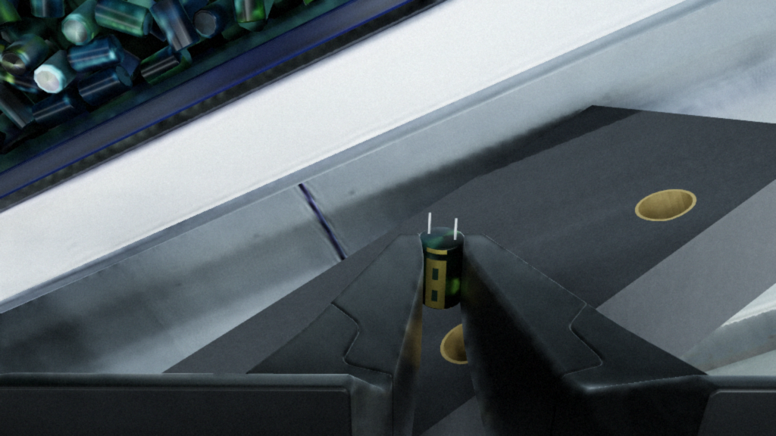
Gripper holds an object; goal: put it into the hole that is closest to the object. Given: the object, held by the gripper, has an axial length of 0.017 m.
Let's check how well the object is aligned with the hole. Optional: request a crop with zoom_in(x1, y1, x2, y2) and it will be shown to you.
zoom_in(280, 140, 560, 420)
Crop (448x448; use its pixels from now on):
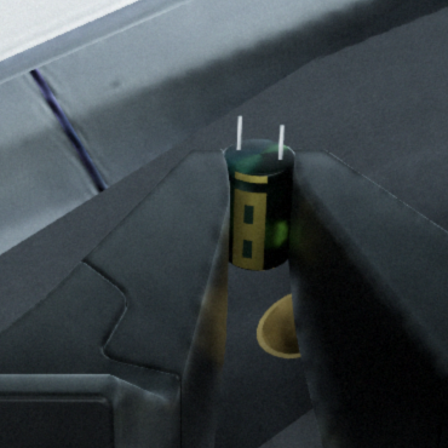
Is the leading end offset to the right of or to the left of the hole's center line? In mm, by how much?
left, 1.6 mm
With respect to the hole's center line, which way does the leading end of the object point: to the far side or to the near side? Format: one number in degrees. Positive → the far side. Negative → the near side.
5
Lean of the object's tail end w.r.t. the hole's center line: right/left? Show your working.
Leading end at (255, 253)
10 mm back along its center line: (258, 179)
If it were straight, that would be at (222, 185)
The difference has a component of 34.9 px right
At about 8.82 px/mm, that's 34.9 / 8.82 = 4.0 mm
Its tail end leans asin(4.0 / 10) = 24° that way, so its leading end points left
So: right
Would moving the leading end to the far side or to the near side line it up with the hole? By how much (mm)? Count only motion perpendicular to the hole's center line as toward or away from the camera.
far side, 5.3 mm
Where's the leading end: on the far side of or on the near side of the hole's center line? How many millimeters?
near side, 5.3 mm
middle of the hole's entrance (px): (302, 321)
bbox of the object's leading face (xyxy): [220, 233, 290, 274]
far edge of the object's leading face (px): (247, 233)
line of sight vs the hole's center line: 53°
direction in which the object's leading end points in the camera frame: [0.00, 0.89, 0.45]
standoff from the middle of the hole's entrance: 15.7 mm
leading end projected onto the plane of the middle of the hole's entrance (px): (302, 350)
